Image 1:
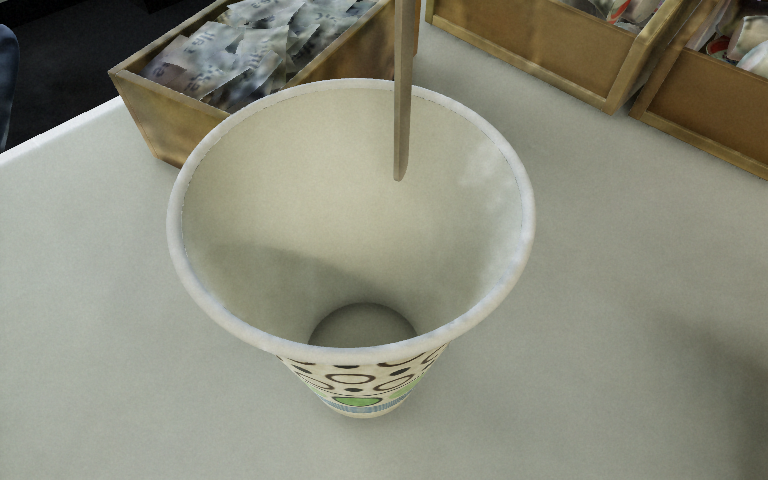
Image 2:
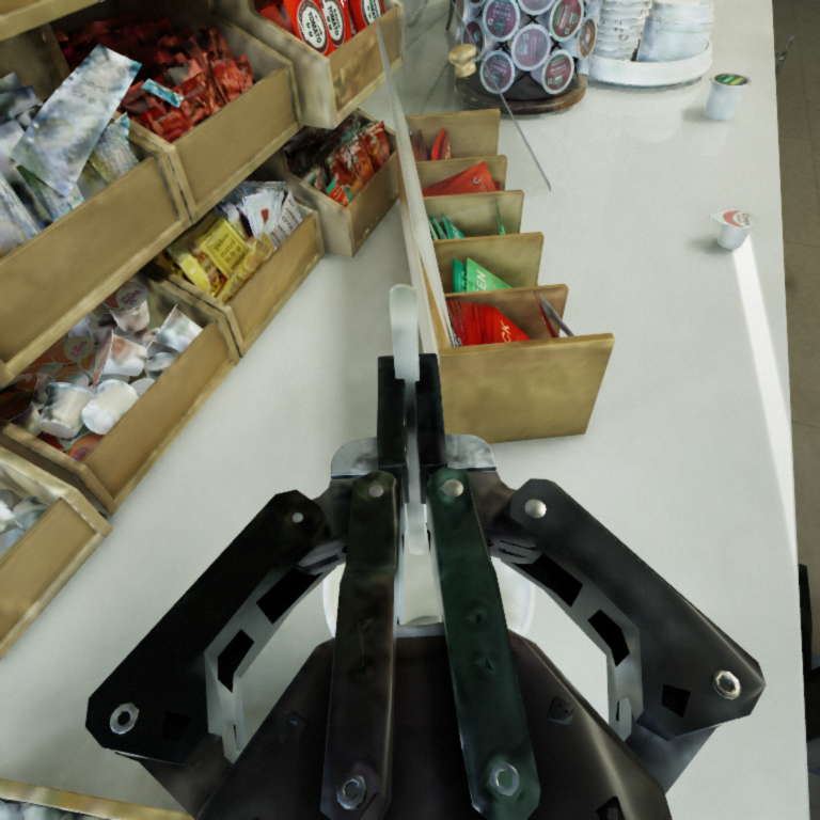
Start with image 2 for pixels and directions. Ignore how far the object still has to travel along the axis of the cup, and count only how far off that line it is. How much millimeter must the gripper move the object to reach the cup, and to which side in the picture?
4.0 mm to the right
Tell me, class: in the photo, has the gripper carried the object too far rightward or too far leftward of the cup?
It has carried it too far leftward.
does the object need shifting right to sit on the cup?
yes
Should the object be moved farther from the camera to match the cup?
No
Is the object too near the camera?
No
